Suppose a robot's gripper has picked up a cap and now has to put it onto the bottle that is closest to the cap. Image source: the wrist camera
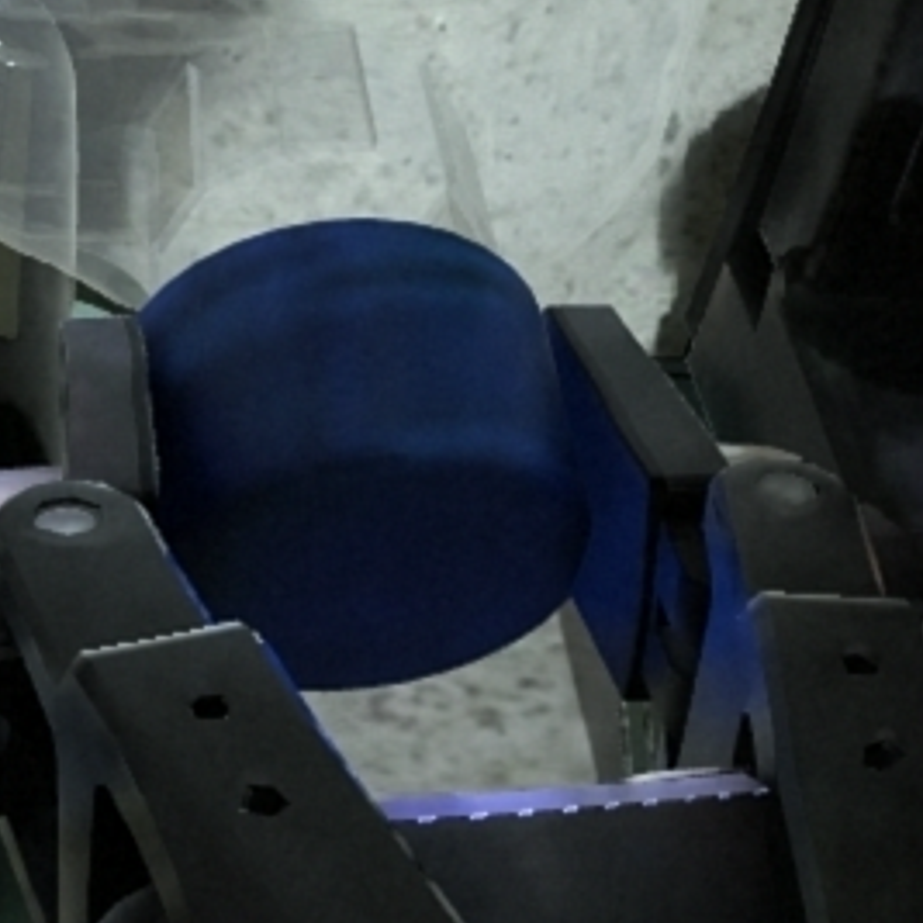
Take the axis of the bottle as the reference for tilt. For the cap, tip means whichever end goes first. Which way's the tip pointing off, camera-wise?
Toward the camera.

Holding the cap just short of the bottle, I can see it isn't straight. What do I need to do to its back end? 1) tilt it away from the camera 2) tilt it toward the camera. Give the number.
2
